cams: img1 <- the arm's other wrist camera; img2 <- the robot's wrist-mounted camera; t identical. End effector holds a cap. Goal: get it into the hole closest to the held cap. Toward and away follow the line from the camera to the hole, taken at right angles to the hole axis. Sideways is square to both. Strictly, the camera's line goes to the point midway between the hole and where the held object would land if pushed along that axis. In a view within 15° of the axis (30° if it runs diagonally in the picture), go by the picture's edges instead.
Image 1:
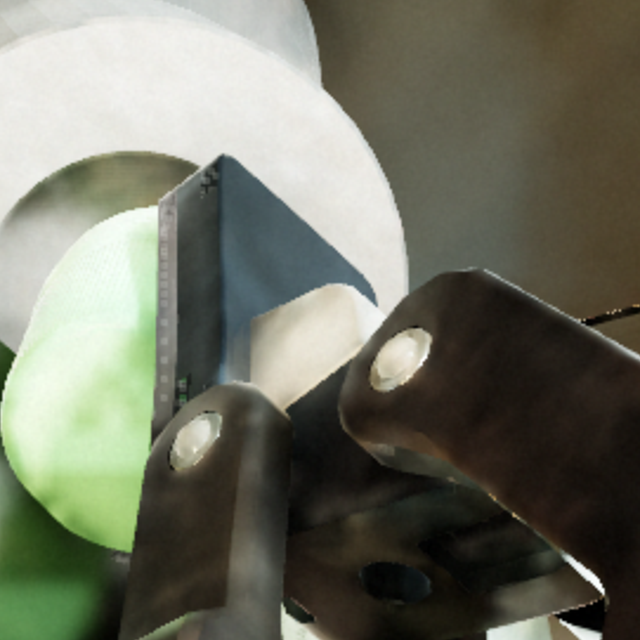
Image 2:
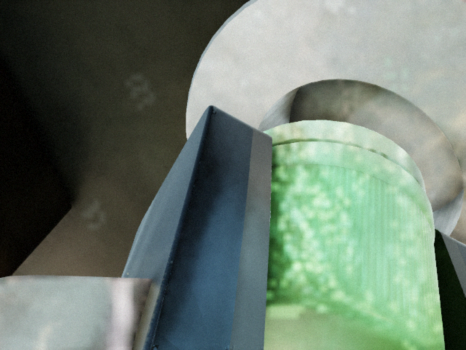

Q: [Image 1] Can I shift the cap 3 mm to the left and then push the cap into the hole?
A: Not yet. Tilt the cap's back end 16.2° to the right and 15.0° toward the top of the picture, pivoting on its leading end. Then make that move, and slide it straight in.
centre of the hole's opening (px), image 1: [129, 302]
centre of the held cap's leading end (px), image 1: [173, 323]
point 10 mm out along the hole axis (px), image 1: [142, 324]
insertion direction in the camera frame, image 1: [-0.08, -0.23, 0.97]
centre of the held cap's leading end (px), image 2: [320, 195]
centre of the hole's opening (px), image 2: [347, 181]
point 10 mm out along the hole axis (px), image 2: [321, 219]
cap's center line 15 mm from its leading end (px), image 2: [311, 298]
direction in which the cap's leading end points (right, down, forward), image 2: [0.19, -0.70, 0.69]
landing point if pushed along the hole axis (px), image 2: [345, 162]
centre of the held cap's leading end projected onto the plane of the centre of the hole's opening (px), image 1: [161, 303]

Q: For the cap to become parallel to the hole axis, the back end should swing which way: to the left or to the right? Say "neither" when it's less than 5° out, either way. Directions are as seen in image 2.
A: left

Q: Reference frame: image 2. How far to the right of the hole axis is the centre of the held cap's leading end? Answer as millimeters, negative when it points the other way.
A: -2

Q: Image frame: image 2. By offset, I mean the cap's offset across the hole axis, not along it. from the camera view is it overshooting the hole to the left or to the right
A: to the left
